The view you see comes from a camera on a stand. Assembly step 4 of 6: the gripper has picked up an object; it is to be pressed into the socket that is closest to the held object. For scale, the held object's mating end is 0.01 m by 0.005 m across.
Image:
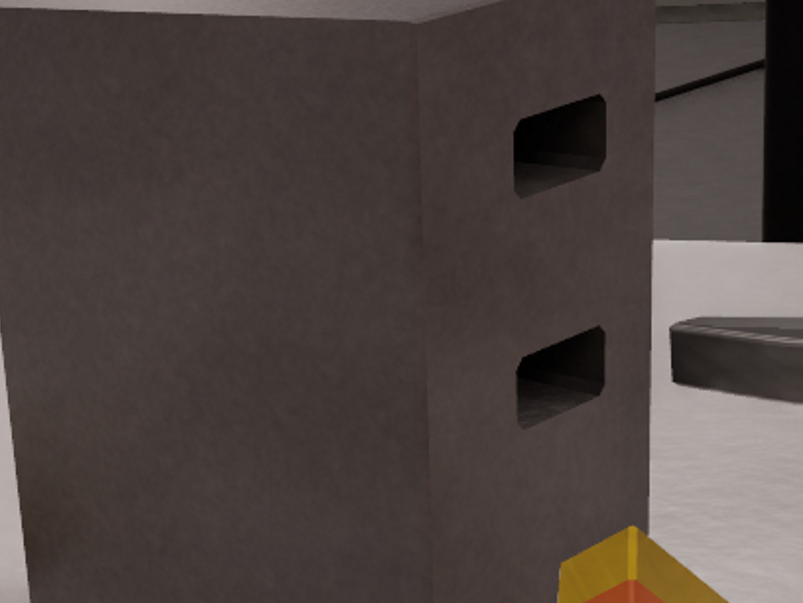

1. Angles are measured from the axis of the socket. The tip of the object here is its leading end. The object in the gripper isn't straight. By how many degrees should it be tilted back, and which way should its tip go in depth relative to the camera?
6°, tip toward the camera
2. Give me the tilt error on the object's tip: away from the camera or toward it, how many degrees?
Away from the camera, 6°
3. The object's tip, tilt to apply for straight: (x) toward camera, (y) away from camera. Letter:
x
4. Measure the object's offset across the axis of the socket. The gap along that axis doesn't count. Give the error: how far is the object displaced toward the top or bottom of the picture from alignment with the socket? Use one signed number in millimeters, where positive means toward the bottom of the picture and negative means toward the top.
-4.1 mm
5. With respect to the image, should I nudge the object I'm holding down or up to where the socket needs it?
down
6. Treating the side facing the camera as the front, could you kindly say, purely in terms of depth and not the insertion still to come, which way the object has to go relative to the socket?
Toward the front
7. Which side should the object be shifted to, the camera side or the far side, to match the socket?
The camera side, 1.9 mm.
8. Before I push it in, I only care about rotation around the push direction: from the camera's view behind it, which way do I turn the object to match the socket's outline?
Counterclockwise
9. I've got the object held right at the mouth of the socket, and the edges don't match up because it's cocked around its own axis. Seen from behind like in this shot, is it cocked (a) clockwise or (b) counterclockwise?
a
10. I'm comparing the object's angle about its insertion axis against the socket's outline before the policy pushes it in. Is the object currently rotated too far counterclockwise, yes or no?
No.
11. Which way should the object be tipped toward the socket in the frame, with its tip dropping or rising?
rising
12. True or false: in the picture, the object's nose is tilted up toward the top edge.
False
